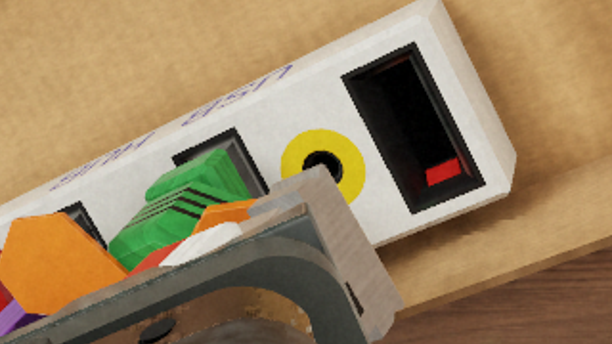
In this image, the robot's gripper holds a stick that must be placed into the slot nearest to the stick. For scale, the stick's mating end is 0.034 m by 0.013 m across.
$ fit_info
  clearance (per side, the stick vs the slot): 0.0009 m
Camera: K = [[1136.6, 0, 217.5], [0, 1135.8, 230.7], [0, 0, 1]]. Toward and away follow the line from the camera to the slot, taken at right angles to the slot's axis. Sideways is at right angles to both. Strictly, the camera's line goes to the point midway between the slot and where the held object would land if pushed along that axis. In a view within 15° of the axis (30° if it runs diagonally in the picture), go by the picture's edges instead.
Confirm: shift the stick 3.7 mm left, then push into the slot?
No. That move goes the wrong way. Swing the stick's rear end 8.2° right and 10.8° towards the camera, pivoting on its leading end. Twist it 2.1° clockwise, as seen from its rear end. Move the stick 3.7 mm right. Then slide it straight in.
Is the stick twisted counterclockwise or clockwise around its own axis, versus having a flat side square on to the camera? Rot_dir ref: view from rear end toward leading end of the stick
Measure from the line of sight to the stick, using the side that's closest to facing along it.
Clockwise
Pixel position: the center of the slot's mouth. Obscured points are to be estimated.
(413, 130)
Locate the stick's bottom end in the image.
(342, 240)
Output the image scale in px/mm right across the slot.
3.8
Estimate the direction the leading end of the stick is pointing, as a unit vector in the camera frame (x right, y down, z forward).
[0.47, -0.46, 0.75]
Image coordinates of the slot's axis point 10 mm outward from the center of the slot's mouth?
(407, 142)
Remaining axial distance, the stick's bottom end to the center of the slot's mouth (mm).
78.5 mm
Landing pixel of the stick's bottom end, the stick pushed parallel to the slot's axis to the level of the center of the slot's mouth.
(400, 124)
